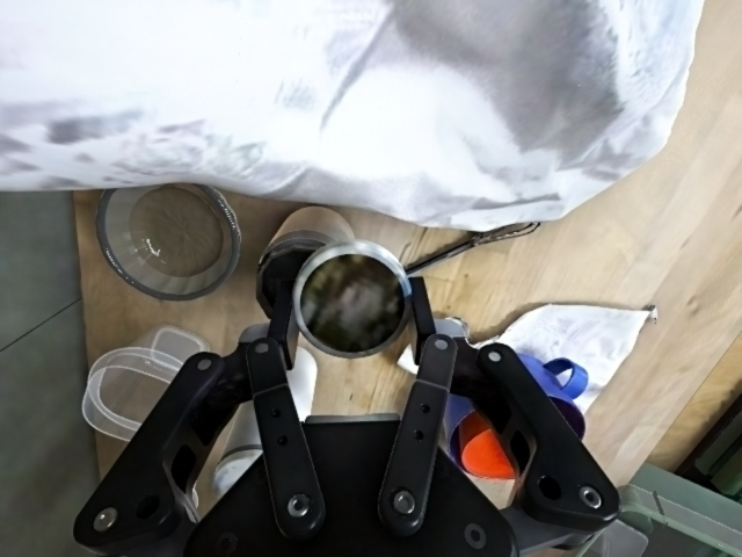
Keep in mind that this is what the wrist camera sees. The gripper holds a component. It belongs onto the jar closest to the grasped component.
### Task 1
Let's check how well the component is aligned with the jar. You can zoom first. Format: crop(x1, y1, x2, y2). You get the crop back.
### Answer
crop(180, 140, 550, 510)
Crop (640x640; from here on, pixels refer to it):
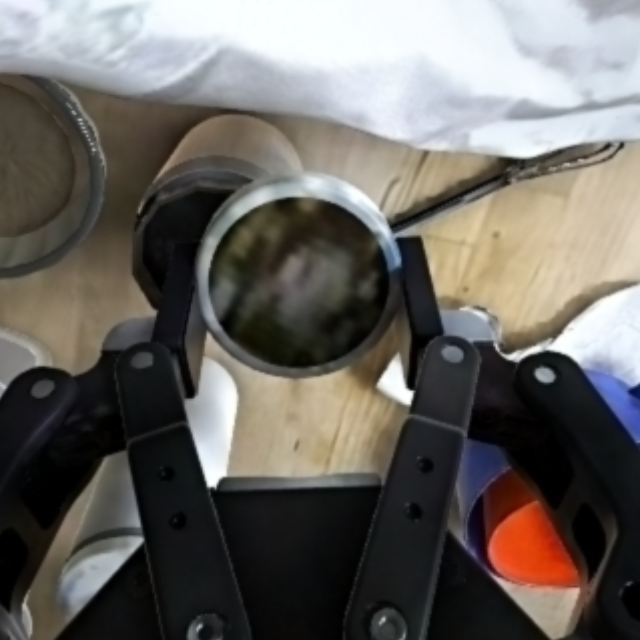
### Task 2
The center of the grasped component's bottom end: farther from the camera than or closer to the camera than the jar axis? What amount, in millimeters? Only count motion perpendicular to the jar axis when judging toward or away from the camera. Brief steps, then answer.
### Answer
Leading end at (299, 269), jar at (213, 263)
Gap along the axis ≈ 15.3 mm
Pushed straight on, it lands at (299, 245)
Its miss has a component of 28.3 px closer to the camera
Scale that way ≈ 3.05 px/mm
Offset = 28.3 / 3.05 = 9.3 mm
Final answer: Closer, 9.3 mm
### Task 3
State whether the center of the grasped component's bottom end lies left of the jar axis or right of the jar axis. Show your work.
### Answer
Leading end at (299, 269), jar at (213, 263)
Gap along the axis ≈ 15.3 mm
Pushed straight on, it lands at (299, 245)
Its miss has a component of 82.5 px right
Scale that way ≈ 3.4 px/mm
Offset = 82.5 / 3.4 = 24.3 mm
Final answer: Right
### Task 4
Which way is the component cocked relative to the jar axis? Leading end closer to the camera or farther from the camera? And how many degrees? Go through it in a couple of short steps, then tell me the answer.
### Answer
If it were straight, the component would be seen about 27° from end-on
It's seen about 21° from end-on
Its tail end leans 27 - 21 = 6° closer to the camera, so its leading end points farther from the camera
Final answer: Farther, 6 degrees
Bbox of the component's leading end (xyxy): [199, 170, 396, 358]
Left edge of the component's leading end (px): (197, 256)
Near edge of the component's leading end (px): (314, 171)
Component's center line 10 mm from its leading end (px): (300, 283)
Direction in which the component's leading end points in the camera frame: [-0.07, -0.32, 0.95]
